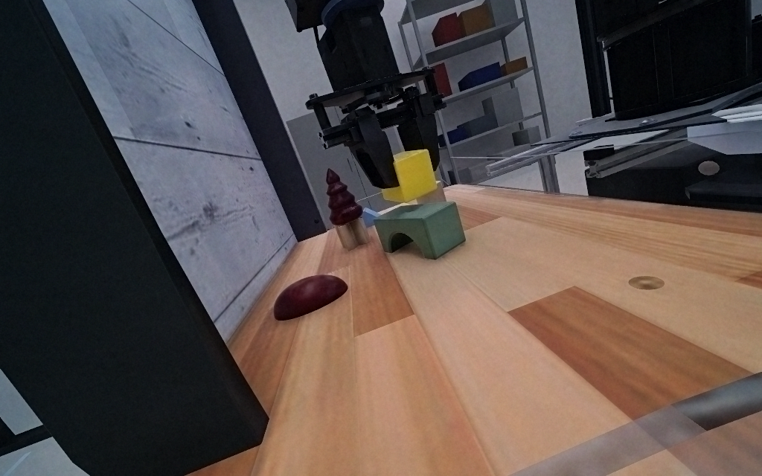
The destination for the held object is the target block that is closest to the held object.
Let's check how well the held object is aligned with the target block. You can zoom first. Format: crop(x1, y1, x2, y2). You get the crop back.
crop(350, 90, 500, 240)
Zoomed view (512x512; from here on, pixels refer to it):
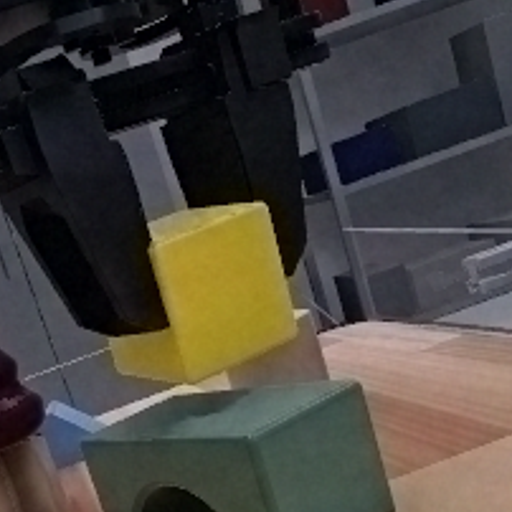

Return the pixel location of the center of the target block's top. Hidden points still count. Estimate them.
(204, 410)

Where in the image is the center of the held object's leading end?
(206, 356)

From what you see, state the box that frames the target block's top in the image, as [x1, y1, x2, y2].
[74, 375, 362, 439]

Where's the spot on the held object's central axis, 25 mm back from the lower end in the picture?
(176, 243)

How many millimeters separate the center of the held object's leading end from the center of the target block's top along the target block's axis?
8.8 mm

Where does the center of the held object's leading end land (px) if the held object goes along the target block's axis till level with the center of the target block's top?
(218, 394)

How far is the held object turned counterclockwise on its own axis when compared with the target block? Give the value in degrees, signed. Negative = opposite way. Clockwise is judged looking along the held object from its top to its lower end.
-5

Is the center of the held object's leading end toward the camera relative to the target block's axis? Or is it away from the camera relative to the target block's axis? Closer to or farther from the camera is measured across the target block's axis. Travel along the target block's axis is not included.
Away

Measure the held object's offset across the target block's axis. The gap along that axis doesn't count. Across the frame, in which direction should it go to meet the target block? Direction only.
left

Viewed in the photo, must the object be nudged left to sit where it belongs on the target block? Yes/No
Yes

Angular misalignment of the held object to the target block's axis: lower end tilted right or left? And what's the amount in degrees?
Left, 3 degrees

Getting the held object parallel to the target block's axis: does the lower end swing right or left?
Right

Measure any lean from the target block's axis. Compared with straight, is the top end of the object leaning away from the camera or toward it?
Toward

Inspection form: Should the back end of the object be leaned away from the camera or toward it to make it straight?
The back end should be leaned 7° away from the camera.

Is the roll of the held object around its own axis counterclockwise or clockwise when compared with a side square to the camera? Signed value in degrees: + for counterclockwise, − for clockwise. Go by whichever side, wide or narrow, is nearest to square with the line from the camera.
32
